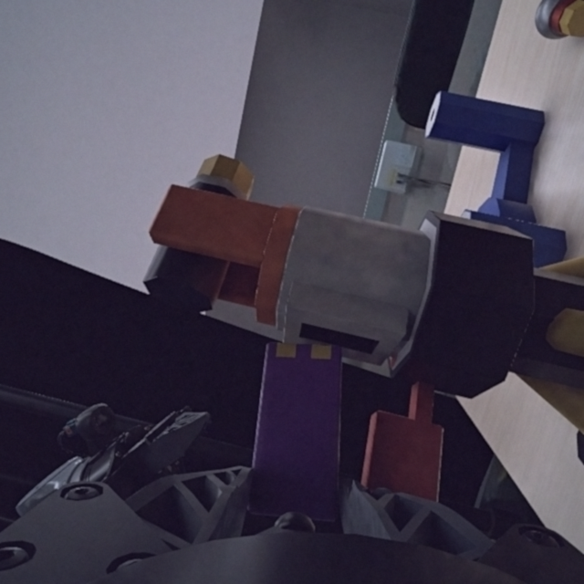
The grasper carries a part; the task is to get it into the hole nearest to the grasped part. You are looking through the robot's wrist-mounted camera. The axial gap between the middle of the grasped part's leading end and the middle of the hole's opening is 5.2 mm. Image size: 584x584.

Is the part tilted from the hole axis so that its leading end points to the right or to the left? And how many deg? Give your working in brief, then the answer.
Leading end at (305, 349)
30 mm back along its center line: (298, 445)
If it were straight, that would be at (283, 442)
The difference has a component of 15.2 px to the right
At about 3.39 px/mm, that's 15.2 / 3.39 = 4.5 mm
Its rear end leans asin(4.5 / 30) = 9° that way, so its leading end points to the left
=> 9° left
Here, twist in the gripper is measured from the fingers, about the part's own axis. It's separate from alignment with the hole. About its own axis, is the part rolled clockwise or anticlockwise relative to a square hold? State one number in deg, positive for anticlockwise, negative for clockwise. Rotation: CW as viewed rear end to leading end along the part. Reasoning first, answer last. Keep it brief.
Across its leading end, its midline runs from (269, 347) to (342, 351)
Square in the fingers, that would run from (268, 346) to (341, 353)
So it's rolled about 8° anticlockwise
=> +8
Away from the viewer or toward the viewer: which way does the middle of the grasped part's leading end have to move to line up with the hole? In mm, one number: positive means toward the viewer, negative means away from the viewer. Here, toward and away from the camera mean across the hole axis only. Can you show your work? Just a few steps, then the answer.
Leading end at (305, 349), hole at (337, 339)
Gap along the axis ≈ 5.2 mm
Pushed straight in, it lands at (308, 335)
Its miss has a component of 2.6 px away from the viewer
Scale that way ≈ 1.13 px/mm
Offset = 2.6 / 1.13 = 2.3 mm
=> +2.3
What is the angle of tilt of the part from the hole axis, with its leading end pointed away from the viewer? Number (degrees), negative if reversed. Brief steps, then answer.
Leading end at (305, 349)
30 mm back along its center line: (298, 445)
If it were straight, that would be at (283, 442)
The difference has a component of 0.3 px toward the viewer
At about 0.48 px/mm, that's 0.3 / 0.48 = 0.6 mm
Its rear end leans asin(0.6 / 30) = 1° that way, so its leading end points away from the viewer
=> +1
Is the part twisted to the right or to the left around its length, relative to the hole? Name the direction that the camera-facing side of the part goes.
Left
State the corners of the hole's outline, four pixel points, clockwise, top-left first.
(301, 322), (380, 341), (371, 354), (298, 337)
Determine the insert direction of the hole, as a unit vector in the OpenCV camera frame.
[0.23, -0.86, 0.45]
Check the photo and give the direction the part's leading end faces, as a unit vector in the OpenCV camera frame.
[0.08, -0.88, 0.47]
